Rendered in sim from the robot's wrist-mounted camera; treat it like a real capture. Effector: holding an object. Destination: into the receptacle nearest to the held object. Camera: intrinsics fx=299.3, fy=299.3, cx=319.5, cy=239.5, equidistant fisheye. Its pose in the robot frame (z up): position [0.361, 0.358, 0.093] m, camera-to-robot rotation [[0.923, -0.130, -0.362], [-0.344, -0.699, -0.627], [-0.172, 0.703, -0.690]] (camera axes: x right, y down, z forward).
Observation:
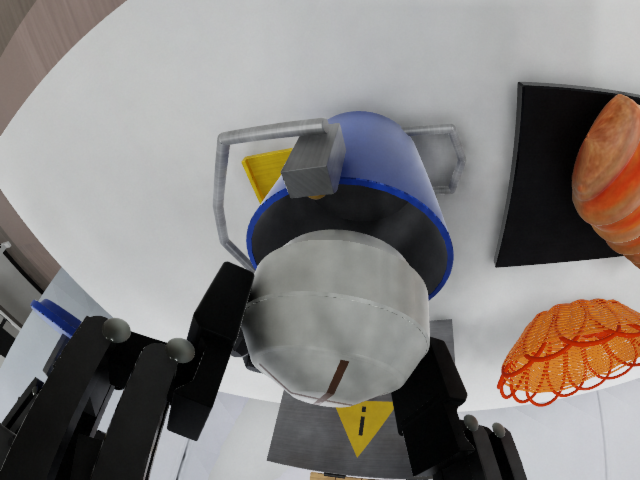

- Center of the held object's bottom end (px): [343, 276]
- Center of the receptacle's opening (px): [347, 267]
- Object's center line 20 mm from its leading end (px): [332, 343]
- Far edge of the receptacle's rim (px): [339, 316]
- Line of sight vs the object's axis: 54°
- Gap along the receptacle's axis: 9.6 mm
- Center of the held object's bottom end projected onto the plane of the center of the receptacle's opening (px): [347, 250]
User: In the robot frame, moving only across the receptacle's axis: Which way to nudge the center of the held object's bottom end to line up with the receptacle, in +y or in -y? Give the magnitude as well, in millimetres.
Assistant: 7.4 mm -y
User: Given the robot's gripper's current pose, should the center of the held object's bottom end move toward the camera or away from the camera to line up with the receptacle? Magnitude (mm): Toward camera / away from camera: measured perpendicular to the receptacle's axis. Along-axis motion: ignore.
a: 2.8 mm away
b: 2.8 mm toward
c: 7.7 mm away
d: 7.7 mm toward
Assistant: c
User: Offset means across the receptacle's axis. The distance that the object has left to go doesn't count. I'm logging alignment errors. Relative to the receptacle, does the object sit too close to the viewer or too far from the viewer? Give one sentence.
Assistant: It sits too close to the viewer.
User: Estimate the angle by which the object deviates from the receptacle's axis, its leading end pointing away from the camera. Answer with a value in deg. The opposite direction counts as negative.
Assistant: -1
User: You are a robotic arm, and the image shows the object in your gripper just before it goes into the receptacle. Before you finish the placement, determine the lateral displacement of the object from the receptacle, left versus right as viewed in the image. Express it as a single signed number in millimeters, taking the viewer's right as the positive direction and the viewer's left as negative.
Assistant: -0.8 mm
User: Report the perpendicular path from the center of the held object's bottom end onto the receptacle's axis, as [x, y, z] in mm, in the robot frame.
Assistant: [-2.2, -7.4, 0.0]
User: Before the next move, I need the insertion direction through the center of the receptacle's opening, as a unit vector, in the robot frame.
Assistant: [0.00, 0.00, -1.00]
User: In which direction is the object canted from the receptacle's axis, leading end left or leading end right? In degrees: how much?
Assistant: 0°
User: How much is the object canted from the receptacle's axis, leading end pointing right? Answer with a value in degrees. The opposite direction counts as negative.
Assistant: 0
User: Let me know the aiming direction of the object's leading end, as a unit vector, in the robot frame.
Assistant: [0.01, 0.02, -1.00]
